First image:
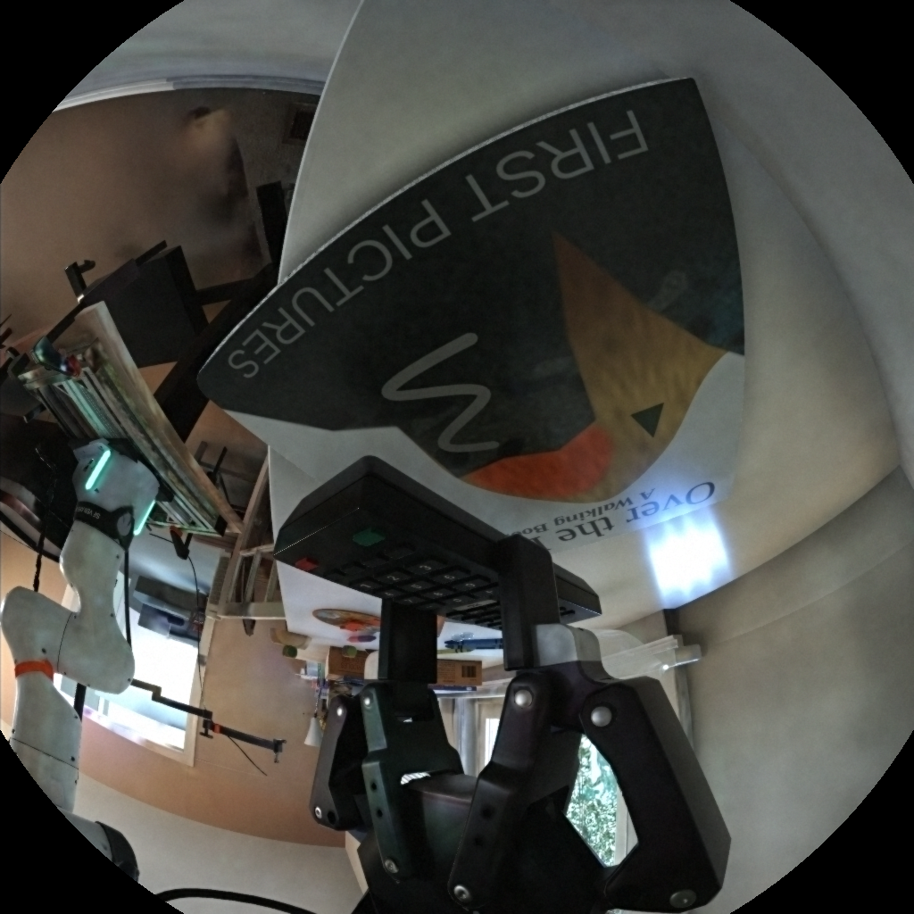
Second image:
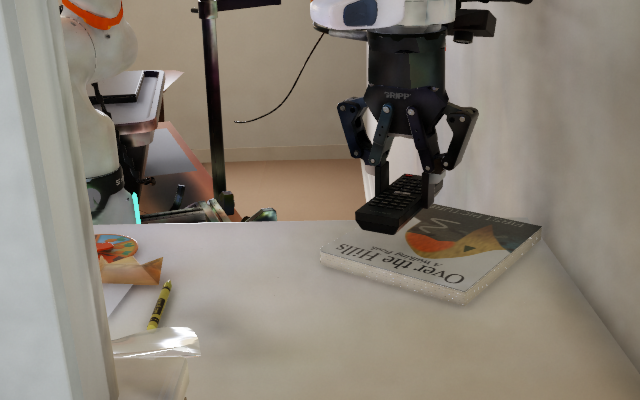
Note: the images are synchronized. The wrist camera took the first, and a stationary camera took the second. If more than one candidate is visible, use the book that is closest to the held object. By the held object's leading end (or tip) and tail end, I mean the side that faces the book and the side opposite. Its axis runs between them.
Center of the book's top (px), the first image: (532, 451)
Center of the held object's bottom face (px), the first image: (474, 552)
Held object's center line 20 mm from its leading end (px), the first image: (476, 605)
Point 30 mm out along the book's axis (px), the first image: (543, 528)
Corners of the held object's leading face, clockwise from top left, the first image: (297, 499), (370, 447), (586, 578), (521, 597)
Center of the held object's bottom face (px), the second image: (401, 211)
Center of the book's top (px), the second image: (432, 237)
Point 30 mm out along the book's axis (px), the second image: (433, 210)
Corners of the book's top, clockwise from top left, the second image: (316, 249), (409, 198), (542, 226), (465, 291)
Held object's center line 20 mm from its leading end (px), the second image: (401, 193)
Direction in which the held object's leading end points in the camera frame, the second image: [0.02, 0.94, 0.35]
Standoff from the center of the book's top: 26.0 mm
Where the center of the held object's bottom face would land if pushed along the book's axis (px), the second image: (401, 235)
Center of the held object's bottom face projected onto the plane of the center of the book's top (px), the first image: (473, 493)
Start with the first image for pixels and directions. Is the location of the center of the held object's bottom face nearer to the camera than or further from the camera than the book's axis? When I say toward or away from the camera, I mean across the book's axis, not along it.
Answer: Further
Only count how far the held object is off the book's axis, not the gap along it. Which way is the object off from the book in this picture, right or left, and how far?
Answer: Left, 23.2 mm
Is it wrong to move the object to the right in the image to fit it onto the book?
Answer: No
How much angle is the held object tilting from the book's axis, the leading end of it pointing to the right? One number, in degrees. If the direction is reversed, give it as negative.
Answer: -1
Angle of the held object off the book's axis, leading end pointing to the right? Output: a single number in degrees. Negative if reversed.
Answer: -1
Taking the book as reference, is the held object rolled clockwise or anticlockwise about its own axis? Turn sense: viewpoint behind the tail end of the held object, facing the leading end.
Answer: Anticlockwise
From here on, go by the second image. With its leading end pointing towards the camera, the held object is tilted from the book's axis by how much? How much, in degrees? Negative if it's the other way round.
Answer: -1
